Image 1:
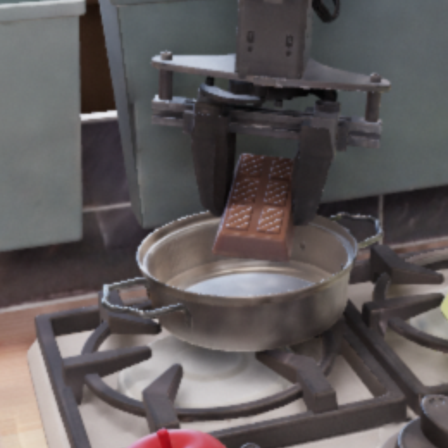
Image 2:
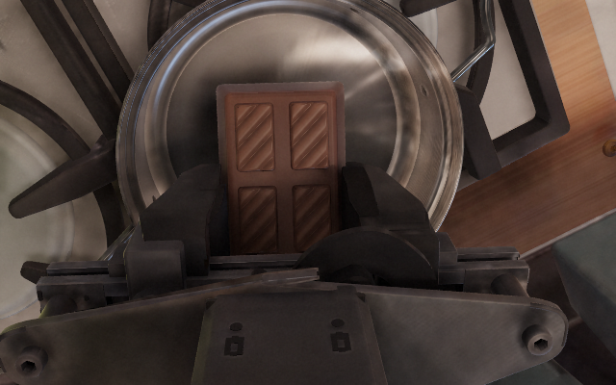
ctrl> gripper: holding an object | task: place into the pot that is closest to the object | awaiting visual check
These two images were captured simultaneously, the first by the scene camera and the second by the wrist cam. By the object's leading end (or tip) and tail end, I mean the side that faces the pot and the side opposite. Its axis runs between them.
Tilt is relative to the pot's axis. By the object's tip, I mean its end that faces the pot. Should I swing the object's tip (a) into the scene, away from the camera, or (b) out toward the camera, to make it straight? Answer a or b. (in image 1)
b
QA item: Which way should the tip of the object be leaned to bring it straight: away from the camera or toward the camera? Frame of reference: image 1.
The tip should be leaned 13° toward the camera.
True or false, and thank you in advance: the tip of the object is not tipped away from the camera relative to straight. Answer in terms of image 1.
False
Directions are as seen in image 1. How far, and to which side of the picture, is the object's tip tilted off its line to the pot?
3° to the left
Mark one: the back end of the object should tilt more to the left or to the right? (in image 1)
left
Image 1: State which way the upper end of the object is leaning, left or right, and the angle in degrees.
Right, 3 degrees
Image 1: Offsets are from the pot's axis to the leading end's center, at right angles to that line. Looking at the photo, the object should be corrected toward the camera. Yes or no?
Yes
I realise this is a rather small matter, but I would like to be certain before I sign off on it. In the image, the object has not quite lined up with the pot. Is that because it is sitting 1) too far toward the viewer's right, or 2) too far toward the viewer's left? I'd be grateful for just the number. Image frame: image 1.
1
